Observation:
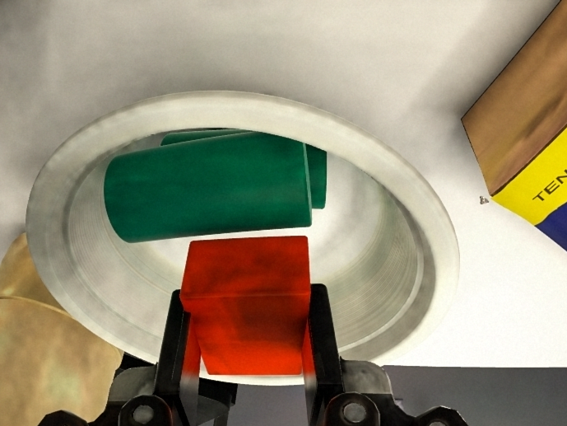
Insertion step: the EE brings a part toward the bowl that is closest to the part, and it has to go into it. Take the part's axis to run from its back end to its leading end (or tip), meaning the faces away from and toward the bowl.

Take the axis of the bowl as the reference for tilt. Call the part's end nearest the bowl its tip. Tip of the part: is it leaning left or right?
Left.
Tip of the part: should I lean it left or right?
Right.
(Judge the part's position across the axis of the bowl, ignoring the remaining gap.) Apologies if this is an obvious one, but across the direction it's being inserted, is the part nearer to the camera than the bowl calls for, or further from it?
nearer
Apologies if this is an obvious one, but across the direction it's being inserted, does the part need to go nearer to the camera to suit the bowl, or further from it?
further
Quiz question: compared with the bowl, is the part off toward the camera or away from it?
Toward it
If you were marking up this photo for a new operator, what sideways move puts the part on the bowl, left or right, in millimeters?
Left, 6 mm
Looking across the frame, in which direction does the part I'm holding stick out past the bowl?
To the right.
